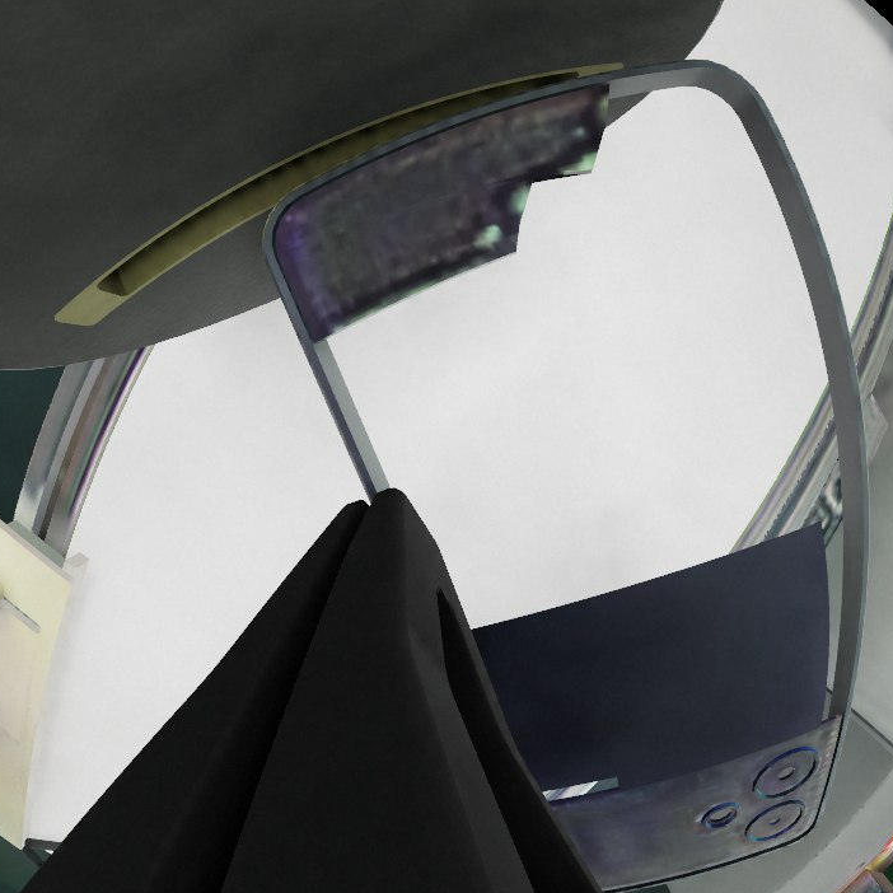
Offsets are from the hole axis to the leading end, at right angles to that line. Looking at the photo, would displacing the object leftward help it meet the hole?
Yes
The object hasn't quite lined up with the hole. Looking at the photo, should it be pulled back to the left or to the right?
It should be pulled back to the left.
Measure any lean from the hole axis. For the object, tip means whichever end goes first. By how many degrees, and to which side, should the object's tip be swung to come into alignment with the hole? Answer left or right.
3 degrees, left
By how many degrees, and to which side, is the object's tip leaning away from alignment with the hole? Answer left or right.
3 degrees, right
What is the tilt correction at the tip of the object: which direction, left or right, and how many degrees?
Left, 3°
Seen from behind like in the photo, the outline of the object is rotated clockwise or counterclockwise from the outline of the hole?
counterclockwise
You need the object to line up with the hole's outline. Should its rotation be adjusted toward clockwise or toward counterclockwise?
It should be adjusted toward clockwise.
